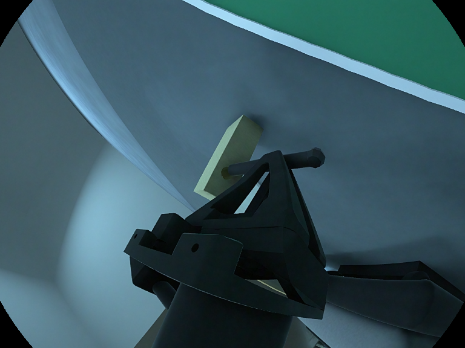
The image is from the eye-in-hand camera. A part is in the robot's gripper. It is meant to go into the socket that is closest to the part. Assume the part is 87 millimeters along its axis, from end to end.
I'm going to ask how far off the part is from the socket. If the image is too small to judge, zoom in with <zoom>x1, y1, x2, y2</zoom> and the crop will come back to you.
<zoom>180, 130, 280, 230</zoom>
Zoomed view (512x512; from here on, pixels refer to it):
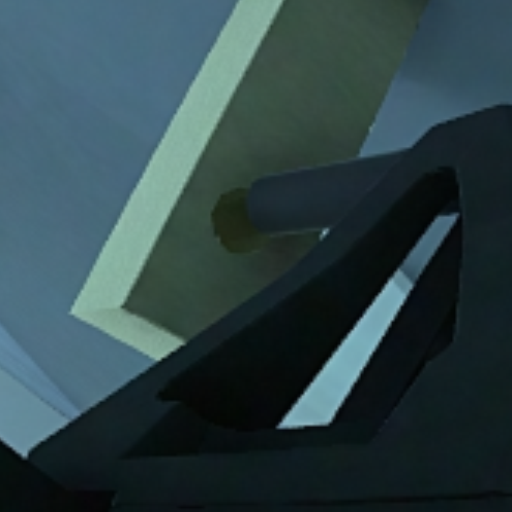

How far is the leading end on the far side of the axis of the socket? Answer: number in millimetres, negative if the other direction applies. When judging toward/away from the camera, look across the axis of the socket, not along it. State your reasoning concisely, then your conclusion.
Leading end at (269, 205), socket at (244, 221)
Gap along the axis ≈ 8.0 mm
Pushed straight in, it lands at (251, 211)
Its miss has a component of 10.7 px to the far side
Scale that way ≈ 4.89 px/mm
Offset = 10.7 / 4.89 = 2.2 mm
Final answer: 2.2

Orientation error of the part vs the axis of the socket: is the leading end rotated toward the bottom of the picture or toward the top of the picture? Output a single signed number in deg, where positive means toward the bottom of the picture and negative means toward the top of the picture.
-6

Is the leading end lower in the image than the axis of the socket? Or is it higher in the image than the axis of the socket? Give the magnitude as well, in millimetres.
Higher, 1.4 mm

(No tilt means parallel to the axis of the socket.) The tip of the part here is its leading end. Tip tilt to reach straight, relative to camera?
18° away from the camera.

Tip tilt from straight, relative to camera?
18° toward the camera.

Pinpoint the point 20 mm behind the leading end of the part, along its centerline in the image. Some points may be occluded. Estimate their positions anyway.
(350, 193)

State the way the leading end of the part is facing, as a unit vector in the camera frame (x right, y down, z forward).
[-0.68, 0.09, 0.73]

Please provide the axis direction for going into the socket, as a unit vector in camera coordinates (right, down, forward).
[-0.40, 0.11, 0.91]

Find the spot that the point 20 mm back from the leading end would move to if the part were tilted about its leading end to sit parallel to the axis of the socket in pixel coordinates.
(318, 189)
